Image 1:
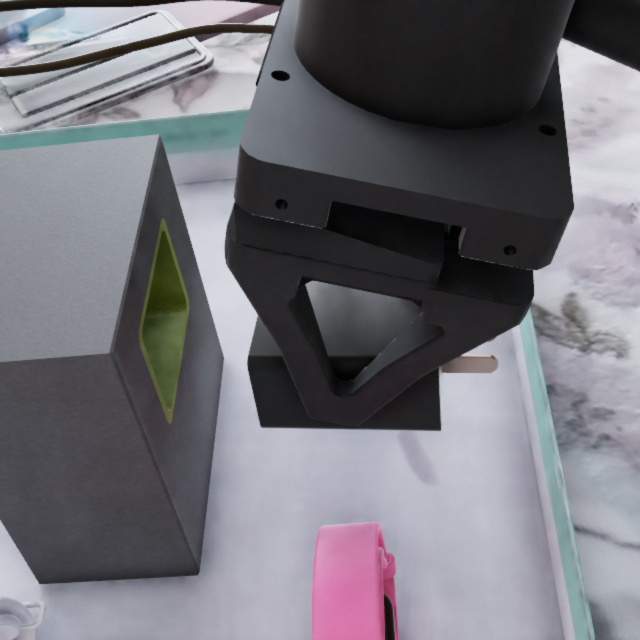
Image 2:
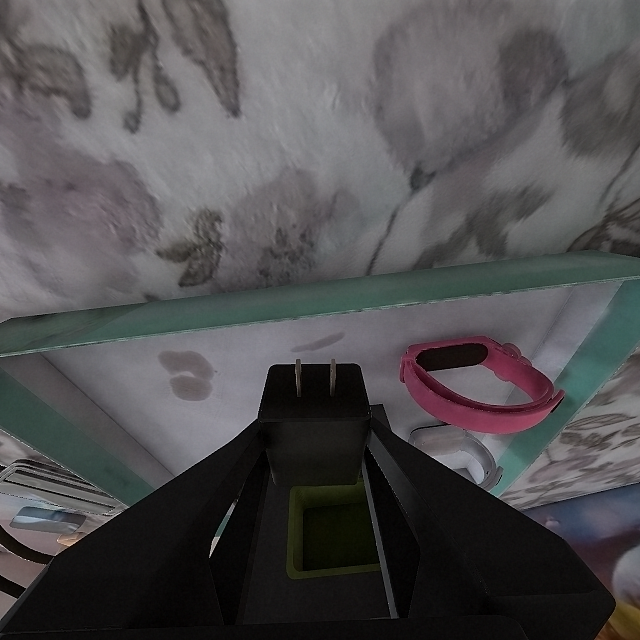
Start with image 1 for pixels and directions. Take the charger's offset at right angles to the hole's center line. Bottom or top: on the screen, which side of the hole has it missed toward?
bottom
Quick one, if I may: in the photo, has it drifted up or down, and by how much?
Down, 10.4 mm
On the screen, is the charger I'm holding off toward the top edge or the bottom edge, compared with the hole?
bottom
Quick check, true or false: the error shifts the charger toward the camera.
False
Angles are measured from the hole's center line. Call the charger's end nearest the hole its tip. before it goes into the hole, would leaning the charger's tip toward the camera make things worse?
no
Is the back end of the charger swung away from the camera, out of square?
No
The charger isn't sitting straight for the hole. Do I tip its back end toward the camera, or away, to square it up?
Away
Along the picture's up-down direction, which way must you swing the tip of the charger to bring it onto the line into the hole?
Downward
